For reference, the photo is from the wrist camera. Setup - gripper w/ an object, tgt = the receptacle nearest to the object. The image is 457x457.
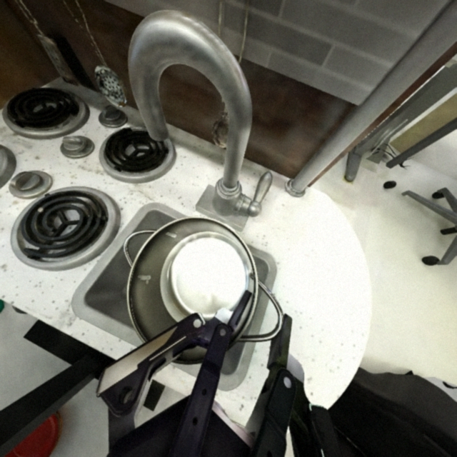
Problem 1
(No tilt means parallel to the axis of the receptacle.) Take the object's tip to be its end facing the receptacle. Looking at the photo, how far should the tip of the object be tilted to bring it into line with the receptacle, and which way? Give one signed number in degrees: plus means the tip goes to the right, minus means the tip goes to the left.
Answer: -17°
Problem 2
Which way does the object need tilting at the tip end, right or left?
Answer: Left
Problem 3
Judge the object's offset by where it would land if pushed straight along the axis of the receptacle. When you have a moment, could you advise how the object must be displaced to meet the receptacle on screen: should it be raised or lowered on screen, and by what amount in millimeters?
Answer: Lowered, 6.1 mm
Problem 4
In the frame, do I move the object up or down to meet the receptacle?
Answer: down
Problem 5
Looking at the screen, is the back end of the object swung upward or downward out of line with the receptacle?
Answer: downward
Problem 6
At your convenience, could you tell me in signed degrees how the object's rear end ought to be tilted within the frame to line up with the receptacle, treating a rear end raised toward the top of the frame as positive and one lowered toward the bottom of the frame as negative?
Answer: +3°
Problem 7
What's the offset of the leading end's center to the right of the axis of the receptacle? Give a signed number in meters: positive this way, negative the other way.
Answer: 0.0320
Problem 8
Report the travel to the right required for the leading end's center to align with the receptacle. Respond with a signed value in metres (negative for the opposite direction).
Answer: -0.0320
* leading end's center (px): [207, 276]
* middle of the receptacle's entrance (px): [186, 280]
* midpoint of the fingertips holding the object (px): [264, 307]
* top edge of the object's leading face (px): [208, 238]
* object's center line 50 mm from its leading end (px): [192, 279]
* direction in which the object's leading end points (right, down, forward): [0.17, 0.27, 0.95]
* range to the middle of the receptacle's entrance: 23.0 cm
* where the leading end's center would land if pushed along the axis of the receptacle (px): [208, 276]
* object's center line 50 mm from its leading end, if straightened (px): [206, 276]
